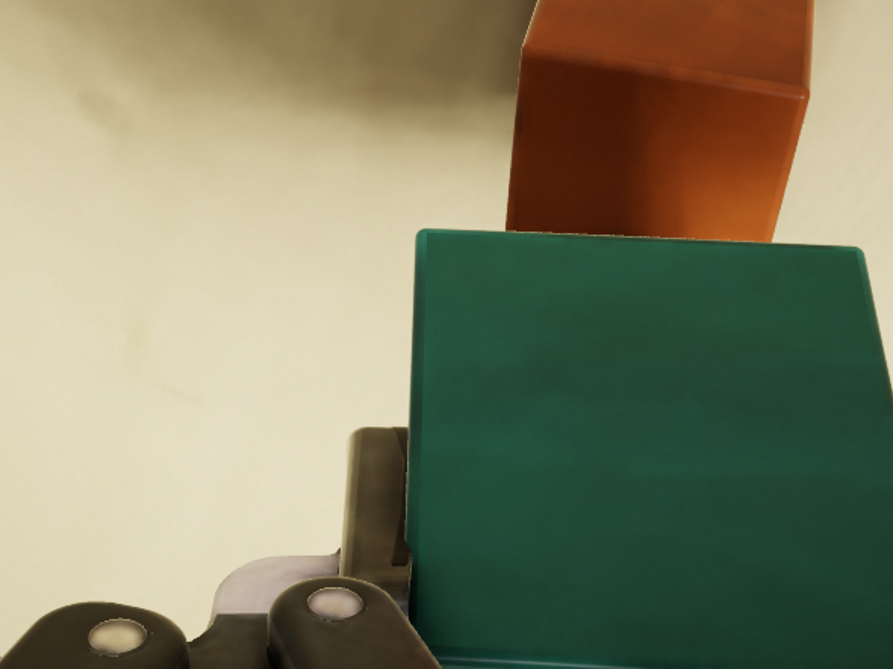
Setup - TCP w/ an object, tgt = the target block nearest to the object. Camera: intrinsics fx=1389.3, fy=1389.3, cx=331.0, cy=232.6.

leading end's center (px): (610, 345)
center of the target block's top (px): (643, 179)
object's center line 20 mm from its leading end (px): (618, 490)
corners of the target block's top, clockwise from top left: (519, 45), (816, 92), (757, 302), (499, 253)
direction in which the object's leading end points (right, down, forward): [0.07, -0.81, 0.59]
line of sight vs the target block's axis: 39°
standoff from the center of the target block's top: 34.5 mm
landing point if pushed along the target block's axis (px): (643, 177)

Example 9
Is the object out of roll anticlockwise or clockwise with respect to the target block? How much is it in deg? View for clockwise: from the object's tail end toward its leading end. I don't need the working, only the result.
1° clockwise

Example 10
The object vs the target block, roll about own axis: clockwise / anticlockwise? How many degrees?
1° clockwise

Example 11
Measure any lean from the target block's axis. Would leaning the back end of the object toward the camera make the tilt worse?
No

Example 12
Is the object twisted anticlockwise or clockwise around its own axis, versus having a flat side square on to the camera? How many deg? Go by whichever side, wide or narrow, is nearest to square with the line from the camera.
10° clockwise

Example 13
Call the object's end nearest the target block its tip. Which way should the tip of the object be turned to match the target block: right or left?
Right

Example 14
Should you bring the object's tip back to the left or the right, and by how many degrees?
The right, 12°
